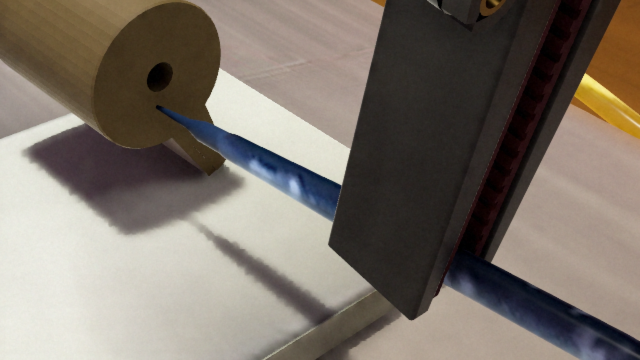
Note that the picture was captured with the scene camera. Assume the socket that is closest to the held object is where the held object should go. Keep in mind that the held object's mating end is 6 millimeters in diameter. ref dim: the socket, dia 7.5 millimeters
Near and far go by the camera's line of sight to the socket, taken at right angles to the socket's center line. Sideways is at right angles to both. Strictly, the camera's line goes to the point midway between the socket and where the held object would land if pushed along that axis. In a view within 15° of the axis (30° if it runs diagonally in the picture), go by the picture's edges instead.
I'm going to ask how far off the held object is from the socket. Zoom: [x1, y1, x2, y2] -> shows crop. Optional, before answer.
[110, 40, 270, 200]
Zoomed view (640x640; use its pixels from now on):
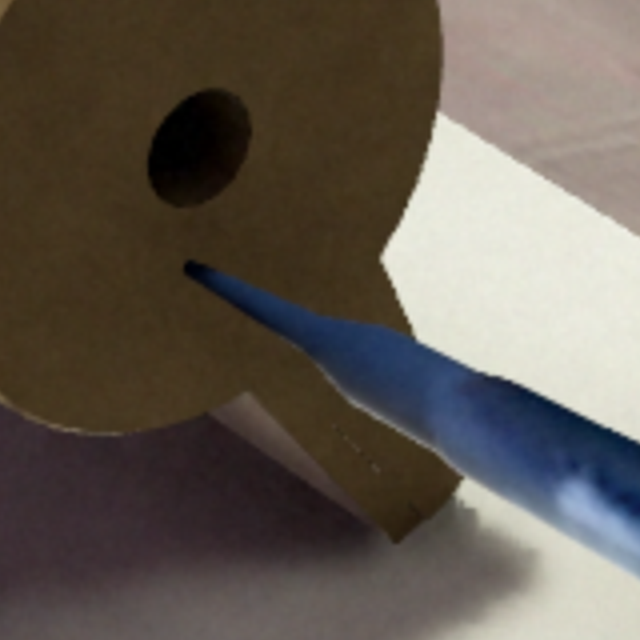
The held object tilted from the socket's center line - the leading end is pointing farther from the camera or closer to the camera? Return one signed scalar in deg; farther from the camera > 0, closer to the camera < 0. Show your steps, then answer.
If it were straight, the held object would be seen about 46° from end-on
It's seen about 43° from end-on
Its back end leans 46 - 43 = 3° closer to the camera, so its leading end points farther from the camera
Final answer: 3
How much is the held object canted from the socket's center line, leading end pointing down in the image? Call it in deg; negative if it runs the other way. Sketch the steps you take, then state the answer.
Leading end at (189, 267)
30 mm back along its center line: (524, 447)
If it were straight, that would be at (524, 491)
The difference has a component of 37.6 px up in the image
At about 18.31 px/mm, that's 37.6 / 18.31 = 2.1 mm
Its back end leans asin(2.1 / 30) = 4° that way, so its leading end points down in the image
Final answer: 4
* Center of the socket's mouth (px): (199, 148)
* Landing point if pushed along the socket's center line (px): (170, 254)
